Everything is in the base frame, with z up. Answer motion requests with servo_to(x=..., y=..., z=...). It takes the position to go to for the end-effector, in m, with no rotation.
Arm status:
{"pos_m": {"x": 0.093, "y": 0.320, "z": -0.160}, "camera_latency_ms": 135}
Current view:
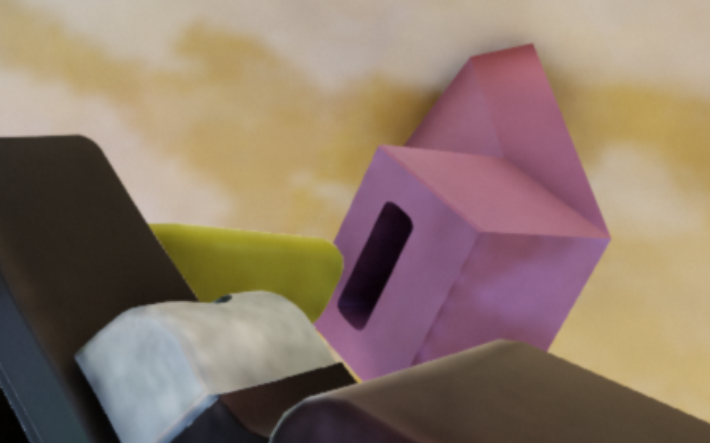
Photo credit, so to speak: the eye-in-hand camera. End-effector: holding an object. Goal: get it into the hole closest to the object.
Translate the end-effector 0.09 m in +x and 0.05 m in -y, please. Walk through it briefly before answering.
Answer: Now at {"x": 0.093, "y": 0.320, "z": -0.160}
Move by {"x": 0.090, "y": -0.050, "z": 0.000}
x: 0.093 + 0.090 = 0.183
y: 0.320 - 0.050 = 0.270
z: -0.160 + 0.000 = -0.160
=> servo_to(x=0.183, y=0.270, z=-0.160)
